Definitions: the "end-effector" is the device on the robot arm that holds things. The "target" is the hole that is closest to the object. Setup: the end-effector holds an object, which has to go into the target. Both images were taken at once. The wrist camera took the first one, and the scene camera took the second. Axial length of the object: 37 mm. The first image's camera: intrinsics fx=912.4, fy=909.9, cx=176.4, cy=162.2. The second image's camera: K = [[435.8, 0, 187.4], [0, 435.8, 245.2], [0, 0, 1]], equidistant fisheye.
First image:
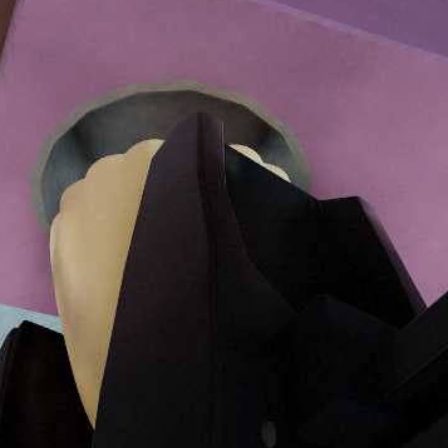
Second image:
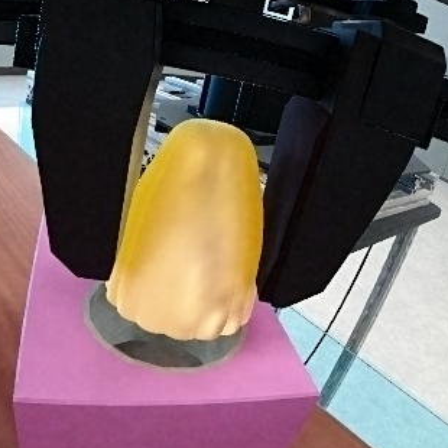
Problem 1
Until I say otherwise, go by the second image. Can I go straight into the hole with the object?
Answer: No. Tilt the object's tail end 4.8° towards the camera, pivoting on its leading end. Move the object 2 mm left and 2 mm towards the camera. Then push it straight in.
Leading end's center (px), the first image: [177, 230]
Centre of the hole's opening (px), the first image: [171, 199]
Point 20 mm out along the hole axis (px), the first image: [172, 321]
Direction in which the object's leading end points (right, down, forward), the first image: [-0.08, -0.65, 0.75]
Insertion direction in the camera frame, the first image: [-0.01, -0.62, 0.79]
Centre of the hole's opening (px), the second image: [167, 312]
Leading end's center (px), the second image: [179, 298]
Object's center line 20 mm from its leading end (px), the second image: [198, 209]
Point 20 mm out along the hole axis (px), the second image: [185, 227]
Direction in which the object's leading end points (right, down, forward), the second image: [-0.20, 0.90, 0.39]
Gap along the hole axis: 2 mm
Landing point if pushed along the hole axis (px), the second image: [177, 307]
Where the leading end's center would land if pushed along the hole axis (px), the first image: [177, 216]
